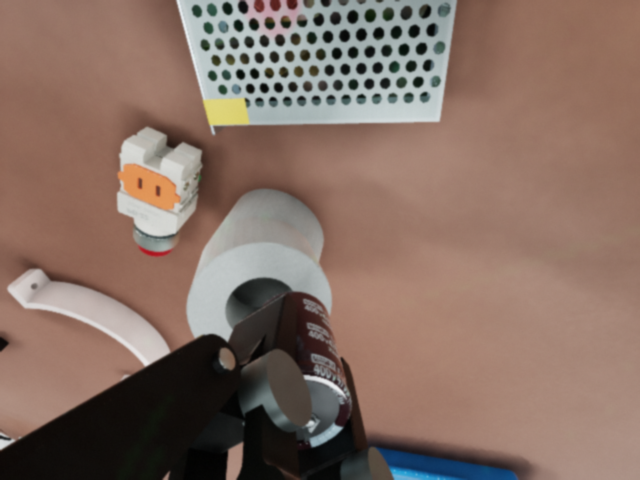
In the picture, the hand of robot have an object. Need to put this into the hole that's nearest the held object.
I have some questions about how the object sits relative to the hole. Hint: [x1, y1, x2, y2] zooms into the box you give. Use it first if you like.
[180, 210, 390, 420]
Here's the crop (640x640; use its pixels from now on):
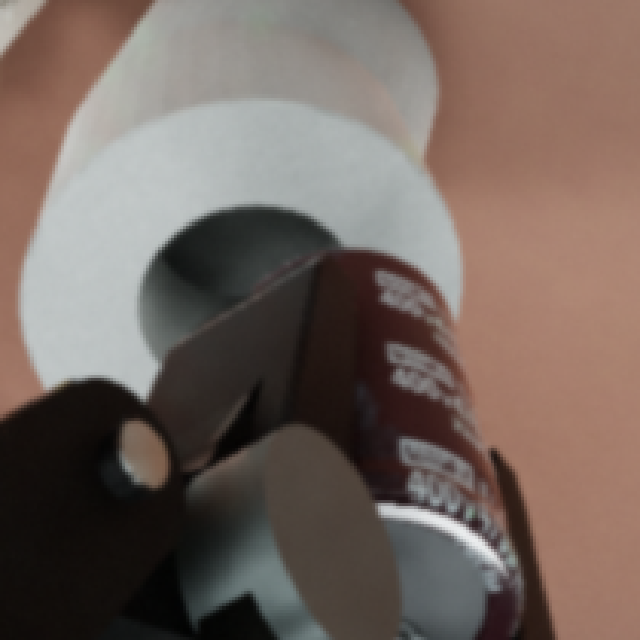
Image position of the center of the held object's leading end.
[343, 343]
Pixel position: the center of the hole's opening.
[251, 304]
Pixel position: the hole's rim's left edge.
[139, 325]
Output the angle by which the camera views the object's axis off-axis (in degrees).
35 degrees
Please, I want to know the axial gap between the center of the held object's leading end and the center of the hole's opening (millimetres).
17 mm
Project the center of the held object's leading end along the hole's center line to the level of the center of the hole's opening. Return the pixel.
[329, 281]
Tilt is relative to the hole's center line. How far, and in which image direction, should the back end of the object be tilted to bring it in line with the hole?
5° to the right
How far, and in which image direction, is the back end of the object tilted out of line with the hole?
5° to the left
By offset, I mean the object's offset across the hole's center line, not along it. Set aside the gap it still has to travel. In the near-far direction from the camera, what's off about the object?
It's too near the camera.
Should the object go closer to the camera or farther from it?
Farther
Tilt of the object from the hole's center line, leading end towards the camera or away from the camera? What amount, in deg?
0 degrees
